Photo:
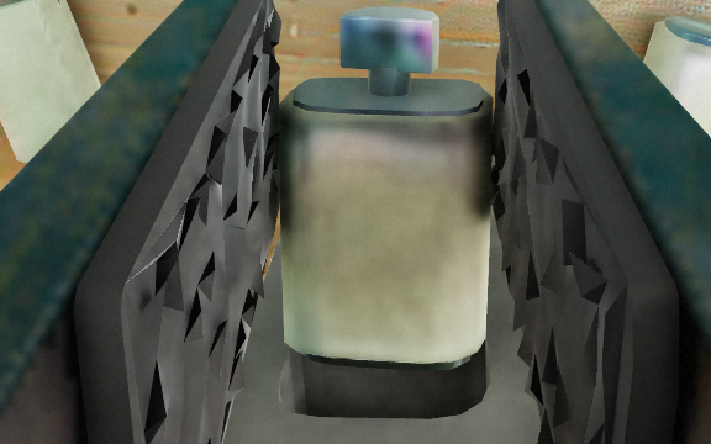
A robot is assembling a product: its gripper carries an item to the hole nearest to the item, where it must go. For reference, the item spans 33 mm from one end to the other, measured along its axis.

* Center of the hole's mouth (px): [385, 372]
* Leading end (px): [385, 342]
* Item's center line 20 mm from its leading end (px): [387, 154]
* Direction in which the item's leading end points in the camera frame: [-0.01, 0.97, 0.26]
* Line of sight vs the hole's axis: 54°
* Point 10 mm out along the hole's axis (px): [380, 287]
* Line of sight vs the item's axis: 60°
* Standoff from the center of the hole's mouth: 4 mm
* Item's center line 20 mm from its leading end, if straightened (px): [374, 161]
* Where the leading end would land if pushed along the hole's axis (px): [387, 371]
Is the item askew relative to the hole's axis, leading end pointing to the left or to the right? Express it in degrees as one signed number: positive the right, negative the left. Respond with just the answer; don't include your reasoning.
-4
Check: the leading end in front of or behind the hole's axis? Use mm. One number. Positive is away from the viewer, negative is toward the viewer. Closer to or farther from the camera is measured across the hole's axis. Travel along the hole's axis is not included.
0
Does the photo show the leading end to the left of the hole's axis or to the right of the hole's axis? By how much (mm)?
0 mm
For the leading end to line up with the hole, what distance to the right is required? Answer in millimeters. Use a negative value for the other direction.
0
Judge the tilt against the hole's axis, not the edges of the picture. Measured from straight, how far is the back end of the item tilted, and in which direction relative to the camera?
4°, away from the camera
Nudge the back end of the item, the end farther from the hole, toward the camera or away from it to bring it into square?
Toward the camera
